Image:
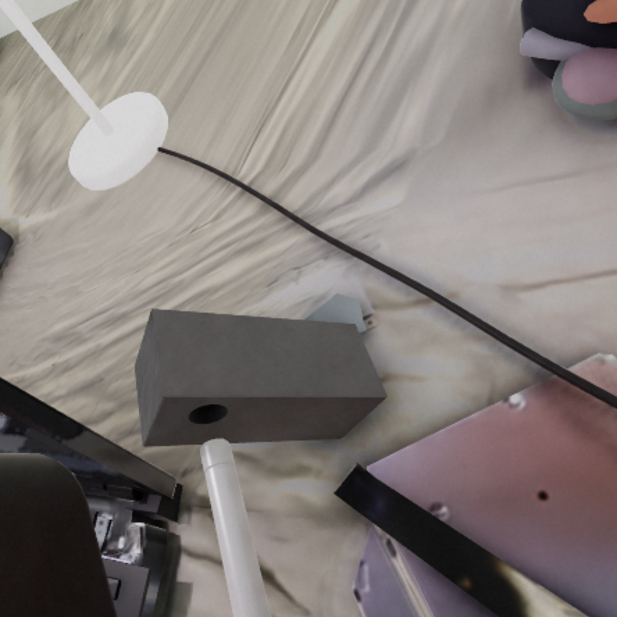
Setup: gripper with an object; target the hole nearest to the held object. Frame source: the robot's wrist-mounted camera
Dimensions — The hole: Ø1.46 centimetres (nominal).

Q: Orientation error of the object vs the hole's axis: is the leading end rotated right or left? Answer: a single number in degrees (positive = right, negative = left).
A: -1
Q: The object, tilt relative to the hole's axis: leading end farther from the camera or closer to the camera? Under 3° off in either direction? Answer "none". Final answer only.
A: none
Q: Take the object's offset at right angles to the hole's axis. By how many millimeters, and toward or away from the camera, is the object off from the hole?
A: 5 mm toward the camera.
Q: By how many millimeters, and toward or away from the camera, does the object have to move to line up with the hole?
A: 5 mm away from the camera.
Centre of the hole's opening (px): (208, 414)
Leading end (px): (214, 443)
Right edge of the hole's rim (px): (227, 410)
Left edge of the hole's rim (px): (188, 418)
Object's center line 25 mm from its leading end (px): (230, 515)
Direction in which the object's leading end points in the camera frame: [-0.22, -0.82, 0.52]
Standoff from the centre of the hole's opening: 14 mm
